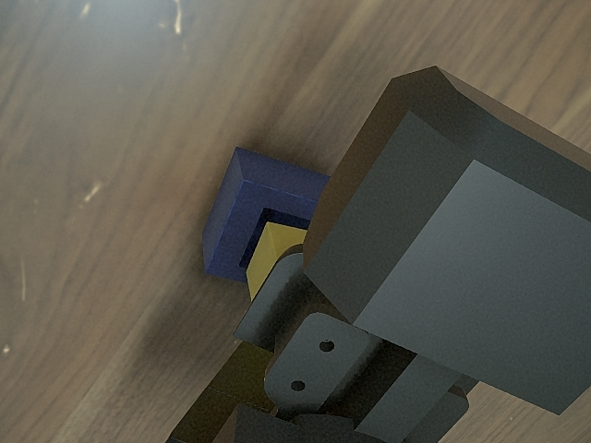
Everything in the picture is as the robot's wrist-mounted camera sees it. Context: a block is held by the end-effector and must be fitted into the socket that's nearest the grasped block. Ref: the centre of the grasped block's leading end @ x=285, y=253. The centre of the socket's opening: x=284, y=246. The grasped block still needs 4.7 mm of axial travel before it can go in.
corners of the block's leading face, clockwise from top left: x=266, y=220, x=326, y=233, x=303, y=282, x=245, y=272
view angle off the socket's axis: 34°
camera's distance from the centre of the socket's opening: 22.6 cm
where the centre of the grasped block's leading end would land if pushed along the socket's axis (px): x=283, y=246
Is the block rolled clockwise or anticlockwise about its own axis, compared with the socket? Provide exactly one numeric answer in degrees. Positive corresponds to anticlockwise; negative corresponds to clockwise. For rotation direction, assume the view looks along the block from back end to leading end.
2
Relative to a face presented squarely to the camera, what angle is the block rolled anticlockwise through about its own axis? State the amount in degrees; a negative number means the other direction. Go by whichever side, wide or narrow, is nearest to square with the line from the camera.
-34
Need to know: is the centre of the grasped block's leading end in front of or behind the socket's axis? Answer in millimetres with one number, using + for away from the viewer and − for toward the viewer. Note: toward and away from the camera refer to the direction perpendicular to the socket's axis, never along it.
0.1
